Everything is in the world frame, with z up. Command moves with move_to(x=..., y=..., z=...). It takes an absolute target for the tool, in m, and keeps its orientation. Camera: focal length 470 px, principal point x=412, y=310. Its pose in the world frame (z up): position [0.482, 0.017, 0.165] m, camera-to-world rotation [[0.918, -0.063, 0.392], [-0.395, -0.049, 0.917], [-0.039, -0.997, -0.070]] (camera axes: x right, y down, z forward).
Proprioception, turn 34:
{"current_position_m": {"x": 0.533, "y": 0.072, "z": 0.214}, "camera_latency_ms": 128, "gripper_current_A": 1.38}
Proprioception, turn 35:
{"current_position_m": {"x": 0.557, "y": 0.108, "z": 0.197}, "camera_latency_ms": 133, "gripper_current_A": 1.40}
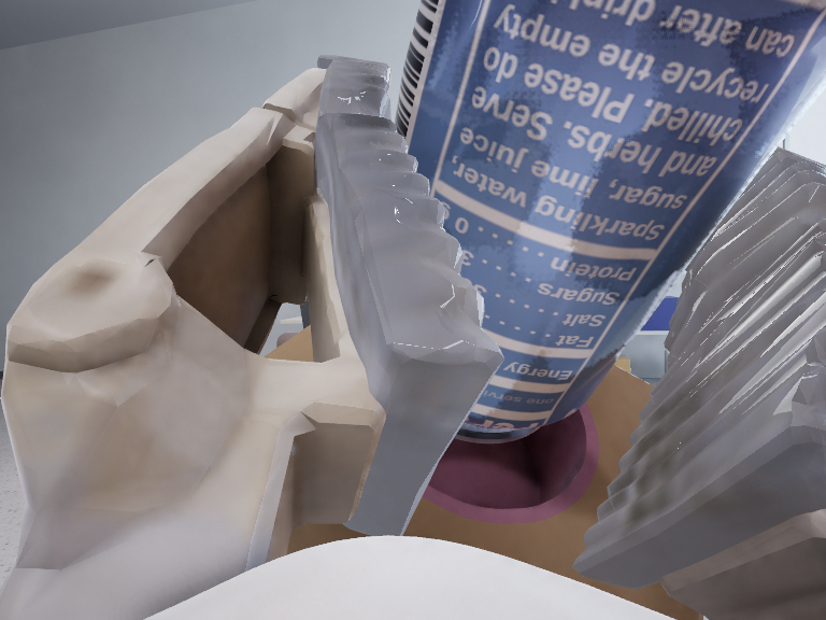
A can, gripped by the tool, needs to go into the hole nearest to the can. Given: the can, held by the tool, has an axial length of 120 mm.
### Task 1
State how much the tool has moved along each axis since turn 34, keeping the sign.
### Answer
{"x": 0.024, "y": 0.036, "z": -0.017}
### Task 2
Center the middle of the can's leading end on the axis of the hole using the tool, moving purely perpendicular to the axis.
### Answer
move_to(x=0.564, y=0.105, z=0.194)
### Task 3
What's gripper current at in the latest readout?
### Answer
1.40 A
